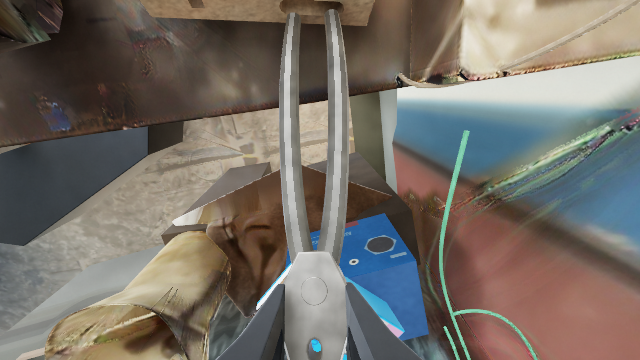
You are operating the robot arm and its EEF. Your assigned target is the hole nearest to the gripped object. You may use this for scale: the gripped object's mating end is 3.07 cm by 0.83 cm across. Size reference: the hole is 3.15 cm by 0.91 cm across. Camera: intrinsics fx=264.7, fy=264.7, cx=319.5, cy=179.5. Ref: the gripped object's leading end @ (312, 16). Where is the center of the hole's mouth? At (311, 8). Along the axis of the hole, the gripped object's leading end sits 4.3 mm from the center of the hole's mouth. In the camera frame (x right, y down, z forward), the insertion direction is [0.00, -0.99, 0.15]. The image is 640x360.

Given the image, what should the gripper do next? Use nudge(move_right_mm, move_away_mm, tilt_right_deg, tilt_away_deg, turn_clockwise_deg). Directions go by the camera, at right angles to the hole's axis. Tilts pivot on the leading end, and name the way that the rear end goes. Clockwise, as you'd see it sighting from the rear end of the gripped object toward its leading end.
nudge(-0.3, -0.1, -1, 3, 8)
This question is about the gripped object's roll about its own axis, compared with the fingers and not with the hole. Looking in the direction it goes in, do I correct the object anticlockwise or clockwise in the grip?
clockwise
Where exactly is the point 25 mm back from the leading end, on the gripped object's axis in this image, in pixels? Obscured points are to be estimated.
(313, 62)
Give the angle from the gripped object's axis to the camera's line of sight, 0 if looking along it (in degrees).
46
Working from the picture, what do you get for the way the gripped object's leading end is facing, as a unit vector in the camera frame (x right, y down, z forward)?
[-0.01, -0.98, 0.21]
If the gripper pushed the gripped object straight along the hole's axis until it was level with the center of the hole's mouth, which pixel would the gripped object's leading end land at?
(312, 8)
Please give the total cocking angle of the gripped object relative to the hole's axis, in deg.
3
